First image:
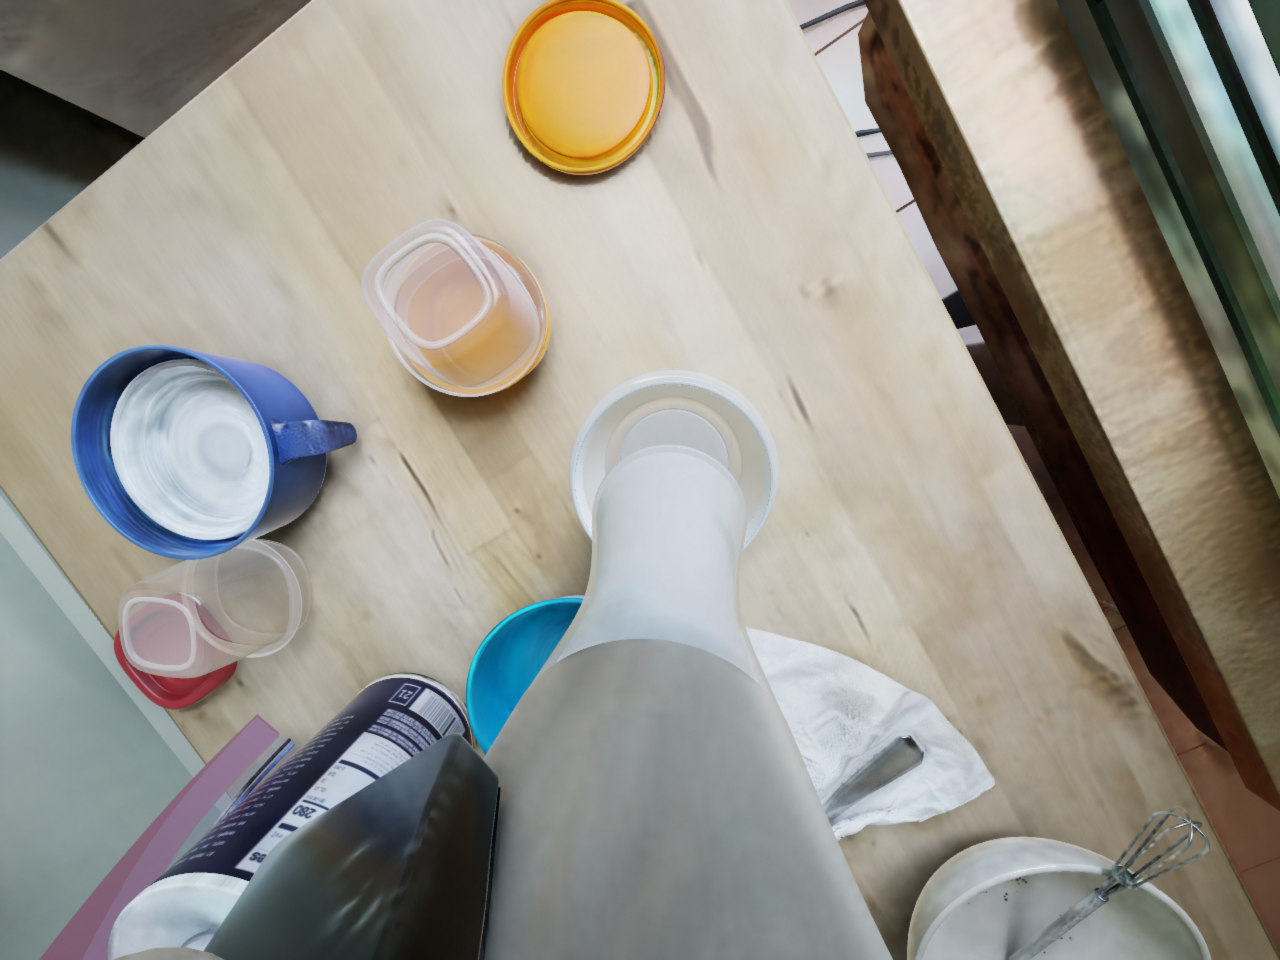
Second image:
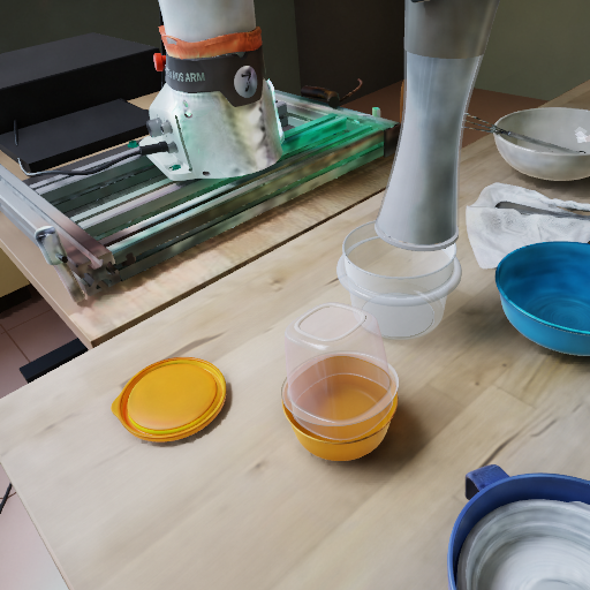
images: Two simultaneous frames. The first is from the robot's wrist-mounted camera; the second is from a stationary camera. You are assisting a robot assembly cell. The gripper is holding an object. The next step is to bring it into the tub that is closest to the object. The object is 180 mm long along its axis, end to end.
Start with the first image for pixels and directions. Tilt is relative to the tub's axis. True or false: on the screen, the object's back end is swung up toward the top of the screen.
False
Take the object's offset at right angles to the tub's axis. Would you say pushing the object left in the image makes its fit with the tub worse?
Yes
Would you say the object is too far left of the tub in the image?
Yes
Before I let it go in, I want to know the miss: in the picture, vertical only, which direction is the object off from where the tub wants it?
Down
